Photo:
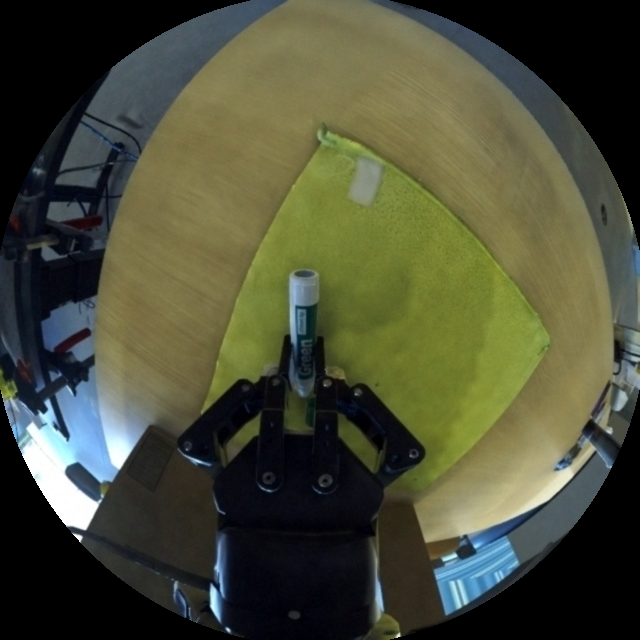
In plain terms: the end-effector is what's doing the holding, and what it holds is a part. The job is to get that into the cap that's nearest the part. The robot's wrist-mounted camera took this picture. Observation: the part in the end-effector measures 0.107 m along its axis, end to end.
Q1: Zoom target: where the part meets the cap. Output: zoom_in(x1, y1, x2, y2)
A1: zoom_in(250, 320, 350, 420)
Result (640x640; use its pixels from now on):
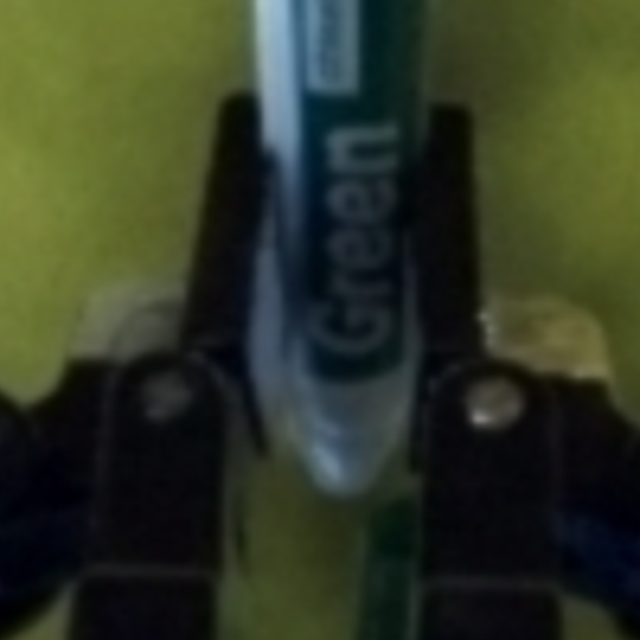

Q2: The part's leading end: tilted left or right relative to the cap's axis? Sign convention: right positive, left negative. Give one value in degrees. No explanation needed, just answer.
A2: 0

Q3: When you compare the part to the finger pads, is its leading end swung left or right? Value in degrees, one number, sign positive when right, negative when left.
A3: 0

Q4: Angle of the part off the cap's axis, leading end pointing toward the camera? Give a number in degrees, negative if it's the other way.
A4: -13

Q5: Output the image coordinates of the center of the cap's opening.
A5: [419, 530]

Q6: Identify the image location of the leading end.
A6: [344, 473]

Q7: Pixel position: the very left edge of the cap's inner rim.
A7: [365, 529]

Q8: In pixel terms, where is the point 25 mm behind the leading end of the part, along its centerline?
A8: [344, 345]

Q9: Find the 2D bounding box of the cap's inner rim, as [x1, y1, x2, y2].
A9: [365, 497, 472, 564]

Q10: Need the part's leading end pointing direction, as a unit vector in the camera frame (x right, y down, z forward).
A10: [-0.04, 0.85, 0.53]

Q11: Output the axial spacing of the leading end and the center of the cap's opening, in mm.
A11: 8.7

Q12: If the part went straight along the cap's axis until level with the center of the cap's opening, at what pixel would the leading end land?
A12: [345, 521]

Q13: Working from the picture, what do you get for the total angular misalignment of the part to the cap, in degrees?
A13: 13
